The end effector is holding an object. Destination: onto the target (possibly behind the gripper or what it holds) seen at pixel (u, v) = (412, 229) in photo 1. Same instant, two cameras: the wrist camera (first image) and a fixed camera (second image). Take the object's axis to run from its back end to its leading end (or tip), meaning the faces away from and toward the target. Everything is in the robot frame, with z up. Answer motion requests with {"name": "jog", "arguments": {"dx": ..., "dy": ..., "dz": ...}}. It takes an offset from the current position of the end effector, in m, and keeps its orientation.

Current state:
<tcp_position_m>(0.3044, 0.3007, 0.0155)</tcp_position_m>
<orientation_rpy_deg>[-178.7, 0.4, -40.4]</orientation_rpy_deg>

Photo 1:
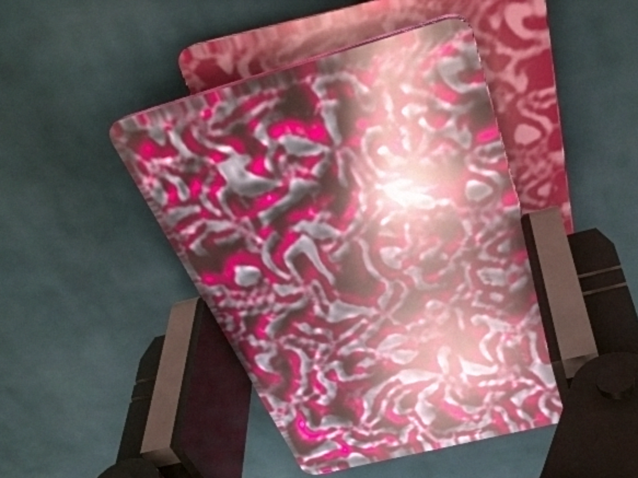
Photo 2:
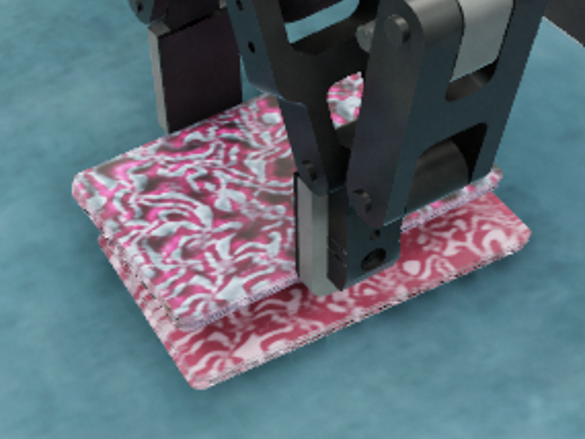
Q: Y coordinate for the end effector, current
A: 0.3007

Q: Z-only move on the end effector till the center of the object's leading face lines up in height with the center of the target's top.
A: {"name": "jog", "arguments": {"dx": 0.0000, "dy": 0.0000, "dz": -0.0098}}
